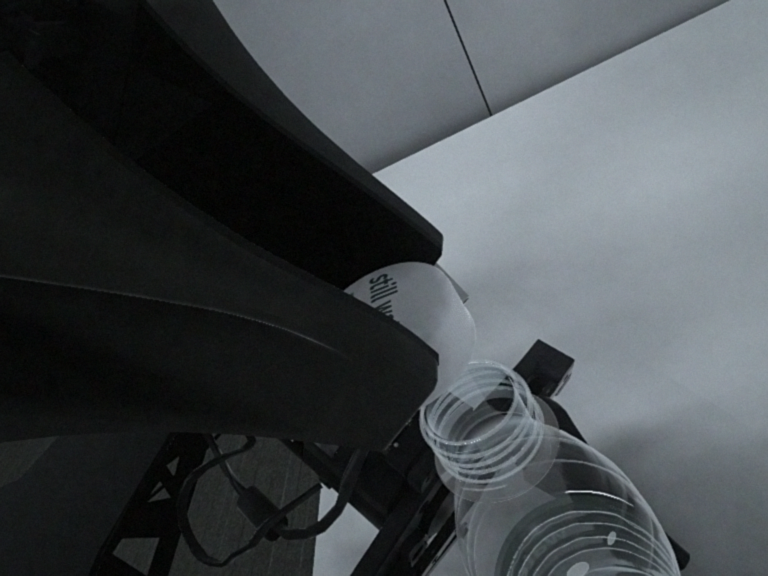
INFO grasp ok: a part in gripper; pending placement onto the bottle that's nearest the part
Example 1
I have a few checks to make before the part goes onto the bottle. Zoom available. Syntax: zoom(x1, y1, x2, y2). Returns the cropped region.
zoom(290, 266, 600, 576)
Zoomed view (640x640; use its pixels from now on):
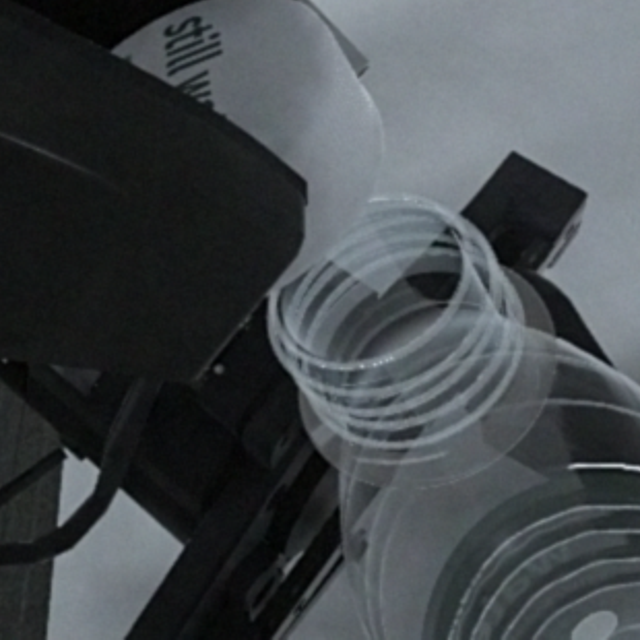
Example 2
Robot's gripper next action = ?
Shift the part 6.6 mm right and 5.0 mm farther from the camera. Then slide it straight on.
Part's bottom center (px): [234, 184]
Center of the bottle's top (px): [366, 273]
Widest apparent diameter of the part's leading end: 322 px
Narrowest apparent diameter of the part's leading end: 202 px
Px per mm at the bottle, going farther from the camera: 6.5
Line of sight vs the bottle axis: 44 degrees
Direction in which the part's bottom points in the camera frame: [0.47, 0.72, 0.52]
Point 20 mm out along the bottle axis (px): [293, 156]
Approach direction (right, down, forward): [0.46, 0.72, 0.53]
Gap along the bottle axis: 25.2 mm
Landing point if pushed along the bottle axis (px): [335, 334]
